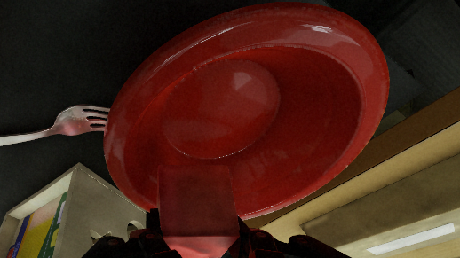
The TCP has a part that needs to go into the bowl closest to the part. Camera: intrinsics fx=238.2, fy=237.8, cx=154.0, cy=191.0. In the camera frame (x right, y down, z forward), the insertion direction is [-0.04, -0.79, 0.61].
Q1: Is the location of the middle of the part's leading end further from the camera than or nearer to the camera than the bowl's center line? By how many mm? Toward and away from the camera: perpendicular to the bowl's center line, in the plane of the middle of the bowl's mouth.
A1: further, 5.4 mm
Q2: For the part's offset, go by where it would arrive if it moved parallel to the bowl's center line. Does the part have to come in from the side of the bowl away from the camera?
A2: Yes
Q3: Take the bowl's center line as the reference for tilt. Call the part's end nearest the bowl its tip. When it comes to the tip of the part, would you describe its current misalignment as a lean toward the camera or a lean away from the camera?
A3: Toward
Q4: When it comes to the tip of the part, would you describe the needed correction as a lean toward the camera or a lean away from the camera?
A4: Away
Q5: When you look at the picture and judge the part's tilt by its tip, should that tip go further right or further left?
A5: The tip should go further left.
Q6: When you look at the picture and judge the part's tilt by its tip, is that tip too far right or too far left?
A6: The tip is too far right.
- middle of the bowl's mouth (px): (233, 162)
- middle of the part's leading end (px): (188, 184)
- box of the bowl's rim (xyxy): [125, 47, 362, 218]
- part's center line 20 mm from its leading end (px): (191, 208)
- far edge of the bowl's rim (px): (239, 215)
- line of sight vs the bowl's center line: 49.2°
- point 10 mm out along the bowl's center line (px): (236, 173)
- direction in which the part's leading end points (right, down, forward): [-0.02, -0.86, 0.51]
